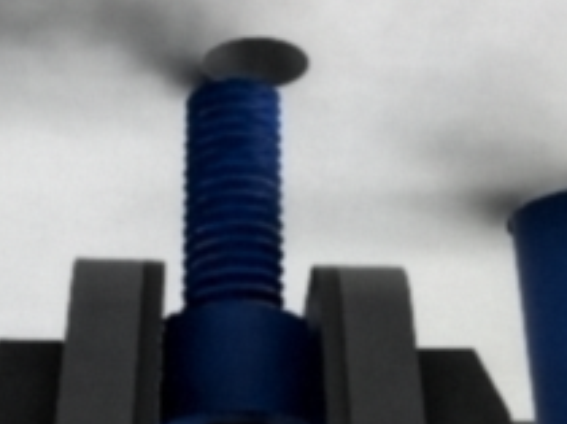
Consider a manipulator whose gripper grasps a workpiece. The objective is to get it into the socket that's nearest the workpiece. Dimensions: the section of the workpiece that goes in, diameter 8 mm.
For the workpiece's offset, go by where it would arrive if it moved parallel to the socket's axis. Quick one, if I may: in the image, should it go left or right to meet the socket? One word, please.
right

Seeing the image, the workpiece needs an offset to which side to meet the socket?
The right

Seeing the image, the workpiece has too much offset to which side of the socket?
The left

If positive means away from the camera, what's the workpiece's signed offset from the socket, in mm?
+3 mm

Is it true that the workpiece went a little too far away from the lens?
Yes
